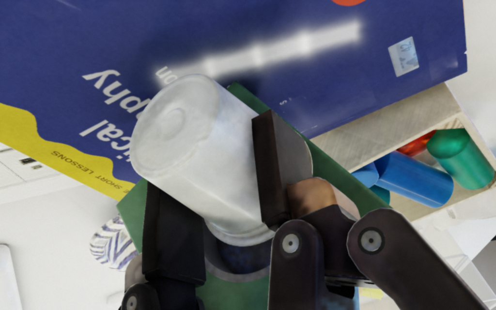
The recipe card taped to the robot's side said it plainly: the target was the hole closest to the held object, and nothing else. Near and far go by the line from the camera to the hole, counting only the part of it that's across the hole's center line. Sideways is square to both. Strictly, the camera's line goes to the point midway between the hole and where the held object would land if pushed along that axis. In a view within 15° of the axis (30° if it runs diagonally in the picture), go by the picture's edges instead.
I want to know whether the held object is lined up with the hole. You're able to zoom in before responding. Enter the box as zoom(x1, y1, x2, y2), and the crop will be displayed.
zoom(130, 20, 420, 310)
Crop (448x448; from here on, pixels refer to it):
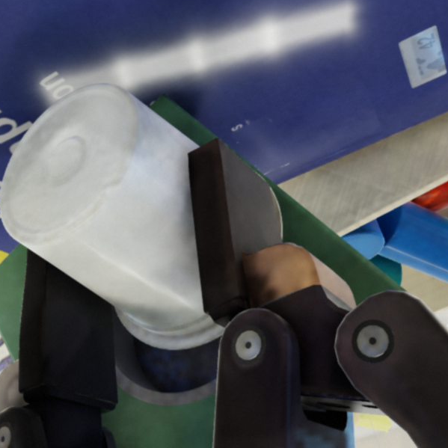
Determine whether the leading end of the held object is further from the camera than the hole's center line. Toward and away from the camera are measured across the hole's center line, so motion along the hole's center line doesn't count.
no
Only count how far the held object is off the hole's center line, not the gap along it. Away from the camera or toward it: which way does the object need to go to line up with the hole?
away
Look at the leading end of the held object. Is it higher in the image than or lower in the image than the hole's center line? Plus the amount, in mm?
11 mm higher
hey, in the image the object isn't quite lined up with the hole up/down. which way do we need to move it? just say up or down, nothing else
down
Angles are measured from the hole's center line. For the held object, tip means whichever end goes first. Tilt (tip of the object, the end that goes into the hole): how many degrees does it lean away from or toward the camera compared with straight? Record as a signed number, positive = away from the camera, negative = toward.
-4°
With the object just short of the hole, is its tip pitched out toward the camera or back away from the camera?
Out toward the camera
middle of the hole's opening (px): (179, 294)
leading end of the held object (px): (190, 249)
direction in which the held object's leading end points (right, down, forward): [0.56, 0.45, 0.70]
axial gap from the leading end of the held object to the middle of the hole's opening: 13 mm
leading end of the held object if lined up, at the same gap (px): (153, 276)
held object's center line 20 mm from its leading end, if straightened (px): (146, 214)
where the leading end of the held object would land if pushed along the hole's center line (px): (215, 269)
